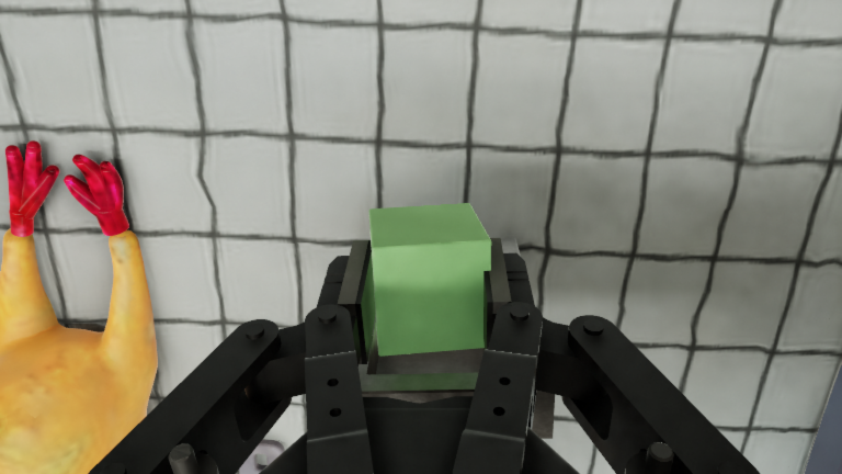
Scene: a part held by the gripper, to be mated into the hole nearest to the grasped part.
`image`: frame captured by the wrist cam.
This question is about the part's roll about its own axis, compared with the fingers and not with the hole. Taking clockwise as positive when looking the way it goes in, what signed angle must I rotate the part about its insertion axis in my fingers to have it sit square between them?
7.8°

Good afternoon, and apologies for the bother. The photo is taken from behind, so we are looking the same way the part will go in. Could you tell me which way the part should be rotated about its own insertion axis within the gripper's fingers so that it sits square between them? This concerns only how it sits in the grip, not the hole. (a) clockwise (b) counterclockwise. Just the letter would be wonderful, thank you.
a

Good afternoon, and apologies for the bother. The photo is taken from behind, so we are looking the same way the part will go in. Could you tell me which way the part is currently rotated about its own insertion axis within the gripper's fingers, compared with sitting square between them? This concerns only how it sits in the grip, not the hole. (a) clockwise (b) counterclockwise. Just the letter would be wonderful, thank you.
b

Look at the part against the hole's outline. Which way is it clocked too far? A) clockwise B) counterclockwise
B

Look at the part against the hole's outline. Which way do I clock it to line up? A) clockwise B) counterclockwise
A

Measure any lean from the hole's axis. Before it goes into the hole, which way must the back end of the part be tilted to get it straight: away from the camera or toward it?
The back end must be tilted 3.9° toward the camera.

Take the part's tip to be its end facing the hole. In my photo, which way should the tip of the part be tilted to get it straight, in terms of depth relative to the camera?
Away from the camera

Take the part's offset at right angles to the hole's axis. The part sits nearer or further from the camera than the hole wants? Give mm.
Nearer, 3.9 mm.

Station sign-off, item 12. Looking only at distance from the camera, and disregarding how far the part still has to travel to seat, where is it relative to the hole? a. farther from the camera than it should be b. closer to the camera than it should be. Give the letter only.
b

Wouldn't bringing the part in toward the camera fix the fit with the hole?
No
